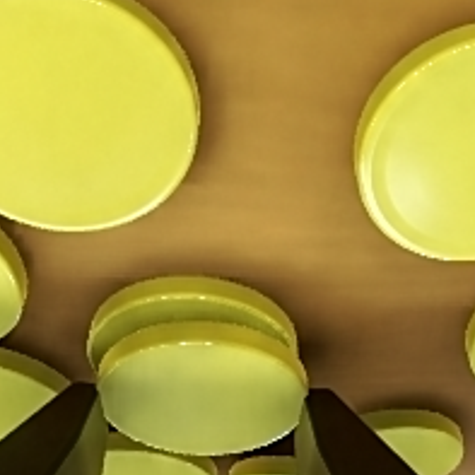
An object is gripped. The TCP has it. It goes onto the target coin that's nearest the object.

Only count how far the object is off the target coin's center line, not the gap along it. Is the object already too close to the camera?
No

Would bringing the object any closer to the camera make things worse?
No
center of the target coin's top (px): [191, 365]
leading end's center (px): [202, 384]
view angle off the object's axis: 56 deg
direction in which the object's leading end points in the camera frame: [0.05, -0.65, 0.76]
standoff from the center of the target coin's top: 1.1 mm
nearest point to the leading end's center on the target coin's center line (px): [190, 372]
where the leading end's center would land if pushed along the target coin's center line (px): [202, 377]
